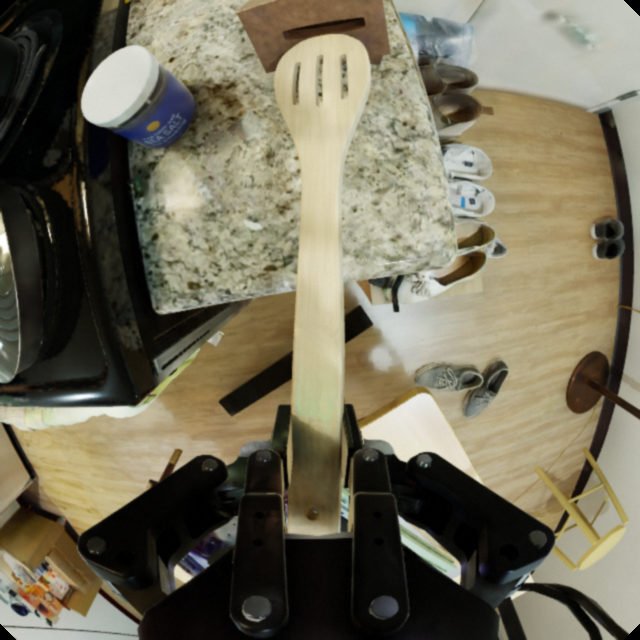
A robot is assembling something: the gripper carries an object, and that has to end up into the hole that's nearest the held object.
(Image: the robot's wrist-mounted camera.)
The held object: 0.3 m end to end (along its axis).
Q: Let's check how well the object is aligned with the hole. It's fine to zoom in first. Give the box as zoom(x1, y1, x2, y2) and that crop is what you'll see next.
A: zoom(140, 0, 500, 360)
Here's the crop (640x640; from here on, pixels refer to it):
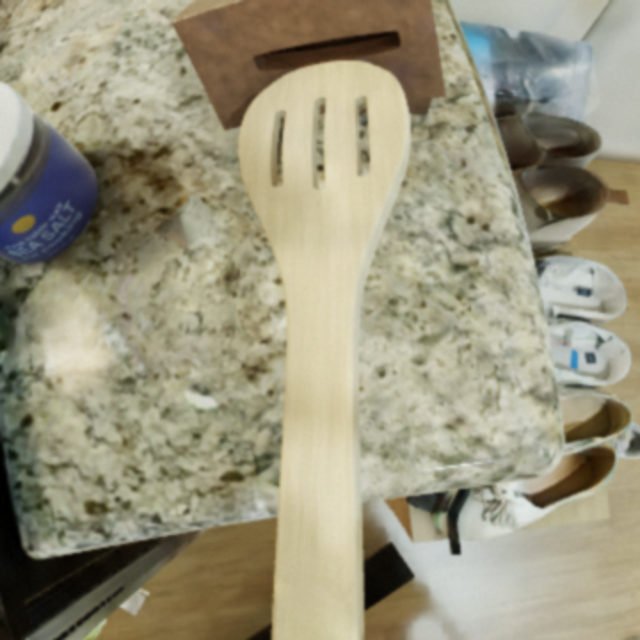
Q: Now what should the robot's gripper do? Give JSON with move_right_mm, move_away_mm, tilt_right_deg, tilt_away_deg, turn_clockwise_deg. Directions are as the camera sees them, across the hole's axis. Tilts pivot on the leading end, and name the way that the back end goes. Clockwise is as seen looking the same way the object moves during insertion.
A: {"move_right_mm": -1.1, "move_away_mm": -4.8, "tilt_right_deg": -7, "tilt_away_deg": -11, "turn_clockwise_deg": 0}
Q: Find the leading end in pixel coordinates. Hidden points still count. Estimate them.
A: (325, 67)
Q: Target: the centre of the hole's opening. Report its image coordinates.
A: (326, 52)
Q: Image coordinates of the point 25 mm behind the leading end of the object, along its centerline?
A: (324, 102)
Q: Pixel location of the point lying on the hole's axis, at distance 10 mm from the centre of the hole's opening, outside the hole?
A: (324, 60)
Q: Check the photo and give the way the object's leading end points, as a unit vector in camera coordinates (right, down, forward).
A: [0.02, -1.00, 0.04]
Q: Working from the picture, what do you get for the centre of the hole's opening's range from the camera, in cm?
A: 23.6 cm
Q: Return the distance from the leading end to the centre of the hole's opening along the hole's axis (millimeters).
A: 5.4 mm
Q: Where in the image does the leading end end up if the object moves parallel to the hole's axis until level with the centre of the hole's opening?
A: (326, 62)
